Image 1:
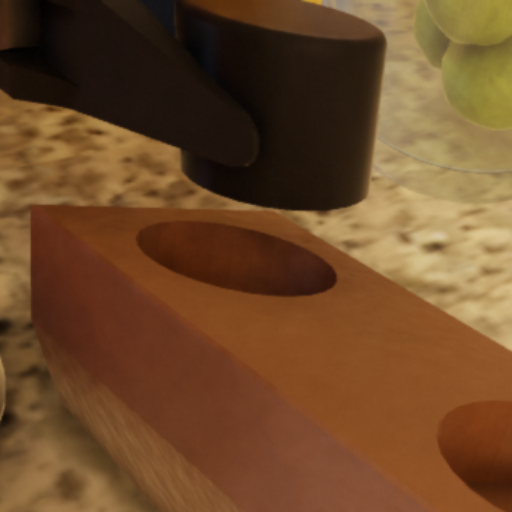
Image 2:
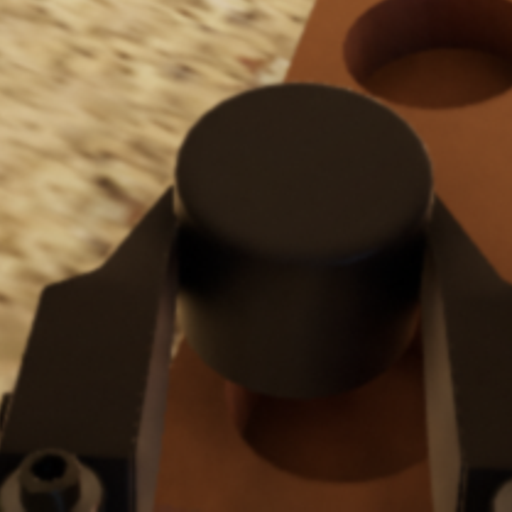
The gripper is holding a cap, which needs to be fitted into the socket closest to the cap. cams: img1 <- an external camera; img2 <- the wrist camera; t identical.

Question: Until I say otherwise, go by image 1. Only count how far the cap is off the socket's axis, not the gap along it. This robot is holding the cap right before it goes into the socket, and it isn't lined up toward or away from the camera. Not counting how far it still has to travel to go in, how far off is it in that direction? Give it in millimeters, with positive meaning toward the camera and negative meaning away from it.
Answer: -4 mm
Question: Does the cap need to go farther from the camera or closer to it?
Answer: Closer to the camera, by 4 mm.
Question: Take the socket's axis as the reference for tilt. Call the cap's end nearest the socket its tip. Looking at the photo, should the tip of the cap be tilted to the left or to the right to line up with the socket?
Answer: To the left.
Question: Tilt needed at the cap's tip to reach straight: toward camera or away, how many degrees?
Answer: Toward, 6°
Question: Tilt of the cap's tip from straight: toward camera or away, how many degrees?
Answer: Away, 6°
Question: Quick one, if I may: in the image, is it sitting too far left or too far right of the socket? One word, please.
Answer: right
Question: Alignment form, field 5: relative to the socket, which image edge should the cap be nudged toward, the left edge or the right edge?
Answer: Left edge
